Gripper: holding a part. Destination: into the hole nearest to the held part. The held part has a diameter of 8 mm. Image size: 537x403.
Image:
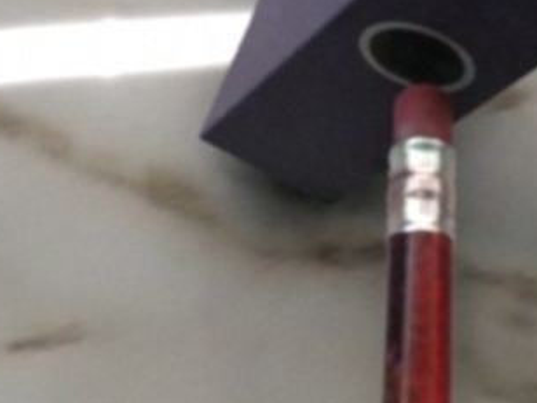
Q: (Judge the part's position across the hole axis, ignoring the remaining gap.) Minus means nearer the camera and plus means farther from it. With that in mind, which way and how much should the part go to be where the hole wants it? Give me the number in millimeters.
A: -2 mm
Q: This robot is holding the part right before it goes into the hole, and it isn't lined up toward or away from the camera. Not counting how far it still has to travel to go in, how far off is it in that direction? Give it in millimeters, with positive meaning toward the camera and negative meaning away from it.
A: -2 mm
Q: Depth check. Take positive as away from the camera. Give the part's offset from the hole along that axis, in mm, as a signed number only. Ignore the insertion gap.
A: +2
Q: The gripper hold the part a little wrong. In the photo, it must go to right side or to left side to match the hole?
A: Left side
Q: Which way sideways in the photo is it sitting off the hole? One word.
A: right
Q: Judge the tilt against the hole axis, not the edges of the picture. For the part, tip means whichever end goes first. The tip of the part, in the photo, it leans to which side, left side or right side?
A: left
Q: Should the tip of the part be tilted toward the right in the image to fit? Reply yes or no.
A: yes
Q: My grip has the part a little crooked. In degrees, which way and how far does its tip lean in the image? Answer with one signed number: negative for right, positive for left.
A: 14°
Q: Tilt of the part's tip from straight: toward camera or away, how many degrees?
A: Away, 3°
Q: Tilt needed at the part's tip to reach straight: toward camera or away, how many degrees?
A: Toward, 3°
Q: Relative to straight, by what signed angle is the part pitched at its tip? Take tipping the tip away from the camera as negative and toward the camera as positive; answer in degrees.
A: -3°
